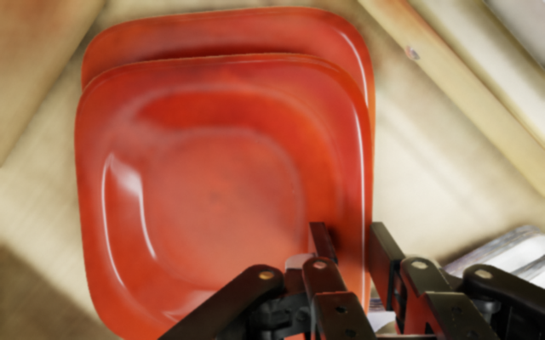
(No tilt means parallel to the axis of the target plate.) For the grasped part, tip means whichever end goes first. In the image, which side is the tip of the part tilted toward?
Right
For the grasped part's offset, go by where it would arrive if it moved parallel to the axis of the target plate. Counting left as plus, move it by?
1.8 mm
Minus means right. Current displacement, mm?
-1.8 mm
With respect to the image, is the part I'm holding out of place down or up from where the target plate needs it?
down
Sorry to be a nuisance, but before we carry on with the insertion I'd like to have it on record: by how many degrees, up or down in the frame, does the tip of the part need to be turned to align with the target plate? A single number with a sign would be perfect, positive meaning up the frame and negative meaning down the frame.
+12°
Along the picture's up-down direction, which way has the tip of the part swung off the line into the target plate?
Downward
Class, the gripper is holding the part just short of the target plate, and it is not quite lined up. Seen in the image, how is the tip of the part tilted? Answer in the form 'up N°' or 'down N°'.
down 12°
